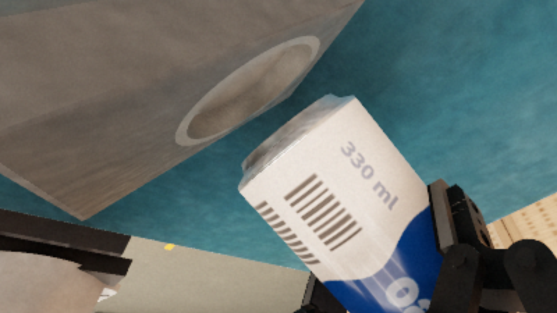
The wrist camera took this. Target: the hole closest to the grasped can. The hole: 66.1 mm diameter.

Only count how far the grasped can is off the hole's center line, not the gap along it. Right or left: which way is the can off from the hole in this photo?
It's off to the right.
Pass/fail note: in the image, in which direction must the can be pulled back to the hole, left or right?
Left
